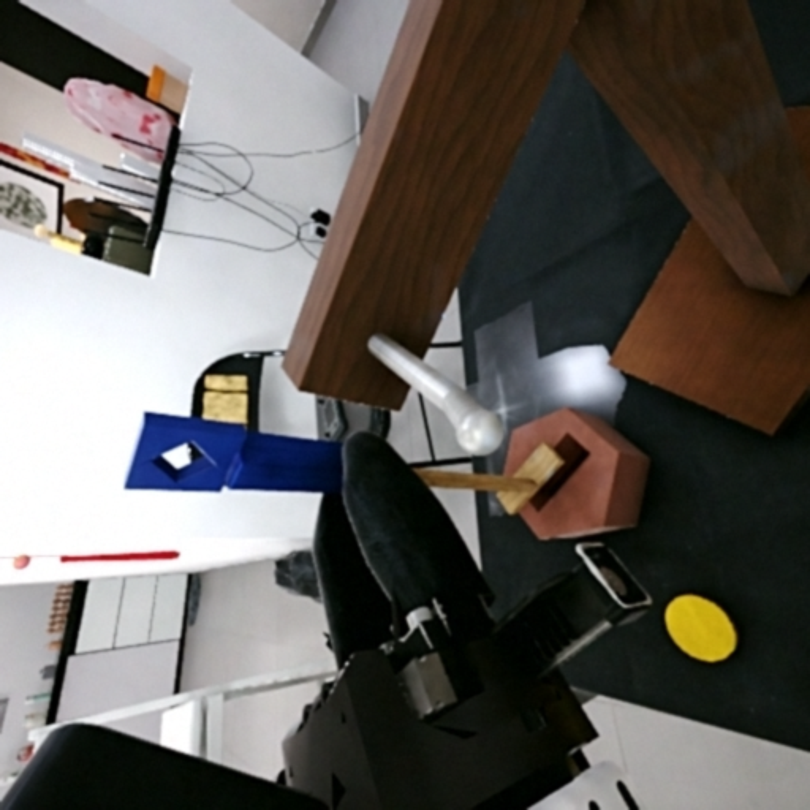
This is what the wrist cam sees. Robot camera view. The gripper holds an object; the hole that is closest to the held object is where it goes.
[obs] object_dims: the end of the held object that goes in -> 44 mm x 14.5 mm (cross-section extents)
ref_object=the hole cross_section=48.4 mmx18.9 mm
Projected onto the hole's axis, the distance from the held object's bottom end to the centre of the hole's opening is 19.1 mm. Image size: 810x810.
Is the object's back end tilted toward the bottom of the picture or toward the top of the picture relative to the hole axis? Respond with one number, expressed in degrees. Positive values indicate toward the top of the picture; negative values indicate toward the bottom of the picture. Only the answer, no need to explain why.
-0.4
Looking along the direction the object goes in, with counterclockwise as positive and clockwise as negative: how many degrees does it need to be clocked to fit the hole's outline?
2.7°
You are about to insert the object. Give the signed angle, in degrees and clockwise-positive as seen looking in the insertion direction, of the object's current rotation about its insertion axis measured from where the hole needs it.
+2.7°
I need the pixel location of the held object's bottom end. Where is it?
x=531, y=479
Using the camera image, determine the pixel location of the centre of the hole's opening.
x=552, y=472
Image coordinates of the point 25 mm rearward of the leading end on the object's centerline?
x=503, y=477
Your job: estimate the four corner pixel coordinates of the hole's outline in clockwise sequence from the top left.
x=567, y=431, x=590, y=453, x=538, y=512, x=519, y=489
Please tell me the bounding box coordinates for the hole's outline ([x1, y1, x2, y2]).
[519, 431, 590, 512]
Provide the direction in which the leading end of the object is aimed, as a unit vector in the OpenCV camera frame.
[0.77, 0.16, 0.61]
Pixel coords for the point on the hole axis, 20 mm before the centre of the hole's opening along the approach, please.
x=533, y=470
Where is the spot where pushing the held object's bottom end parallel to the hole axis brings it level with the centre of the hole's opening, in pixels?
x=549, y=481
